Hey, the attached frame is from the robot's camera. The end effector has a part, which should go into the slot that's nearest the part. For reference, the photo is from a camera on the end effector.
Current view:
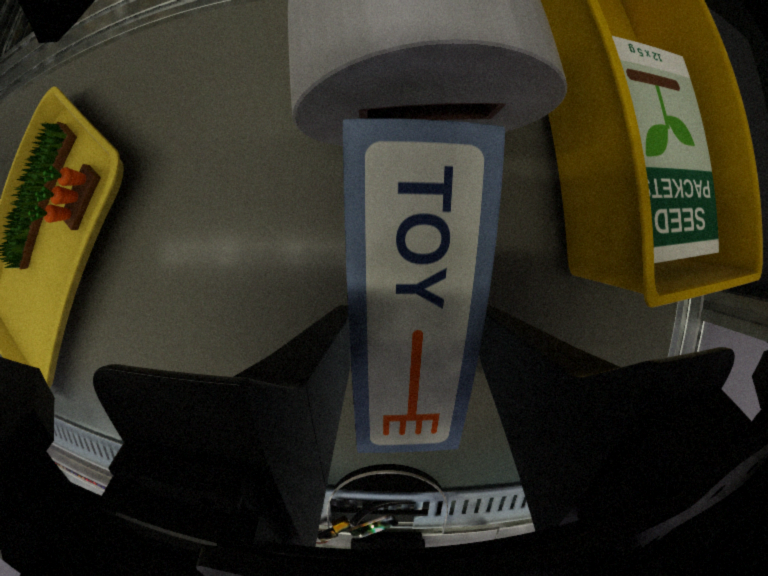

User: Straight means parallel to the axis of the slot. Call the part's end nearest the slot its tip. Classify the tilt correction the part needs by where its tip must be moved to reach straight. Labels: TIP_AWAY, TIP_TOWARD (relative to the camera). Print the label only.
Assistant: TIP_AWAY
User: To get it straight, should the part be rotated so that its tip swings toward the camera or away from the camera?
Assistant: Away from the camera
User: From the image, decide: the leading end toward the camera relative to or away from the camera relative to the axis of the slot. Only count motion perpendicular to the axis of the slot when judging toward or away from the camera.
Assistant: toward
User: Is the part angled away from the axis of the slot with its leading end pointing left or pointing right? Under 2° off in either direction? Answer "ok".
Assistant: right
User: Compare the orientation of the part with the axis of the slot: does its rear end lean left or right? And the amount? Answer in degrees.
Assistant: left, 9°
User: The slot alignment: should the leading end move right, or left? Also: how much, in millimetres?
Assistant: right, 2.7 mm
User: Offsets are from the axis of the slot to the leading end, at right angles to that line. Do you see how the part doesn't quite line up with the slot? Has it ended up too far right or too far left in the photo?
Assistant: It's ended up too far left.
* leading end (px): [423, 120]
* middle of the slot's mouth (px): [431, 112]
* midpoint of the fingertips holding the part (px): [408, 320]
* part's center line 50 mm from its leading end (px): [417, 291]
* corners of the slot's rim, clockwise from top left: [367, 109], [498, 104], [485, 118], [367, 124]
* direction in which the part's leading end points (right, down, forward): [0.01, -0.91, -0.42]
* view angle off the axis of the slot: 70°
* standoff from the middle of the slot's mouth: 12.8 mm
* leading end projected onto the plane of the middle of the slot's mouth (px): [417, 79]
